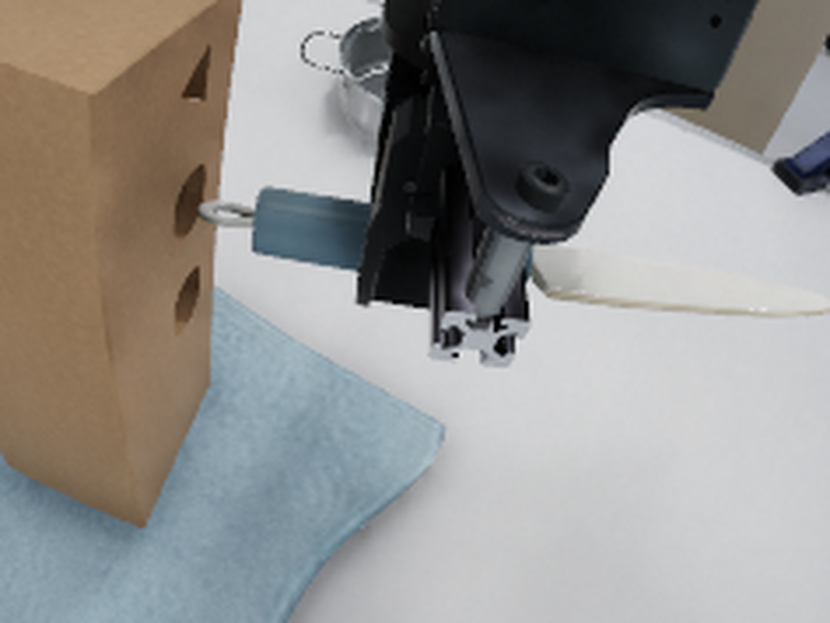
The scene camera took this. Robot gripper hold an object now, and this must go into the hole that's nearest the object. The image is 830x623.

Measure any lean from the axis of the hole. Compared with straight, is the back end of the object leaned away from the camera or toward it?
Away from the camera
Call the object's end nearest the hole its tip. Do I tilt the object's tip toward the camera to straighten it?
No.
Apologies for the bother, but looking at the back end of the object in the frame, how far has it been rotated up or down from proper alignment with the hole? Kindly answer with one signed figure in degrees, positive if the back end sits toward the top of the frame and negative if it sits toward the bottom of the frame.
+8°
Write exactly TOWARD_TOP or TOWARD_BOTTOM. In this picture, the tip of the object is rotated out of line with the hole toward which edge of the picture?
TOWARD_BOTTOM
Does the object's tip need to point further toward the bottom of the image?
No
